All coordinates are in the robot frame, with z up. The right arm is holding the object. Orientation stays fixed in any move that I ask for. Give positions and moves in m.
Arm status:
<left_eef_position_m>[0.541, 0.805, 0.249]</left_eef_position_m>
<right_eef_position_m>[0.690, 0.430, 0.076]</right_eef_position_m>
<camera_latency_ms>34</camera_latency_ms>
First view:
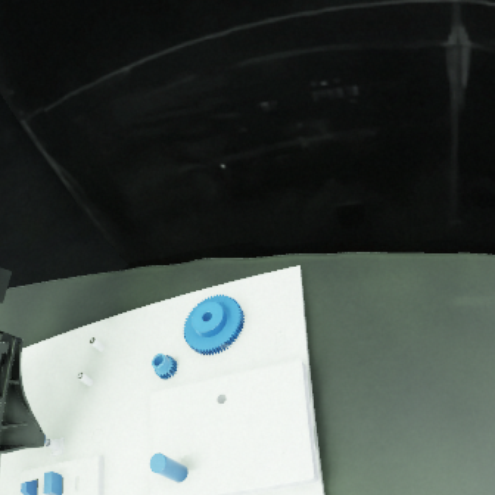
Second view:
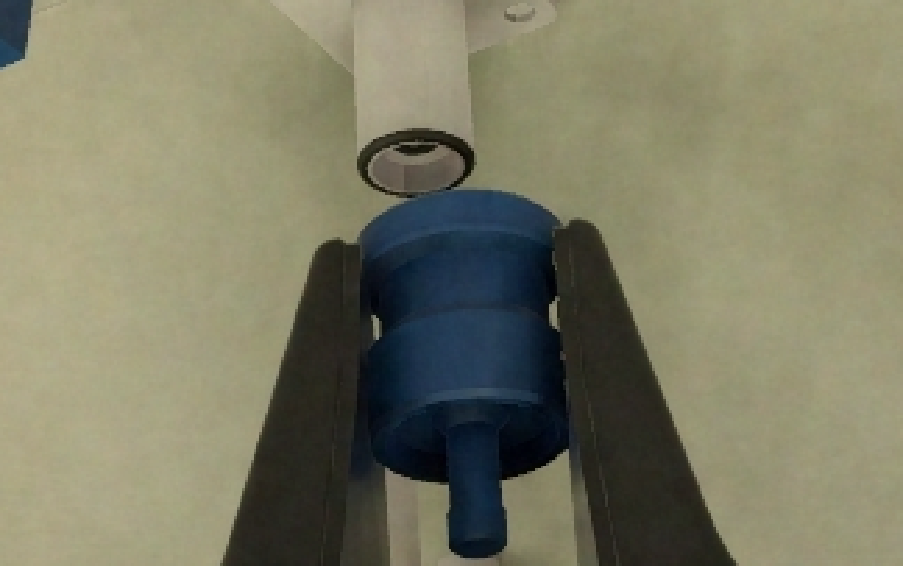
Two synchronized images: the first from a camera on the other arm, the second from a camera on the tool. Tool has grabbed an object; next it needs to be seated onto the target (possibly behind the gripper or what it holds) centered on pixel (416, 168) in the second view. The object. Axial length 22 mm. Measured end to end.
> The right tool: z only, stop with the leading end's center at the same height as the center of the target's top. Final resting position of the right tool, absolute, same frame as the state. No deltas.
[0.690, 0.430, 0.070]
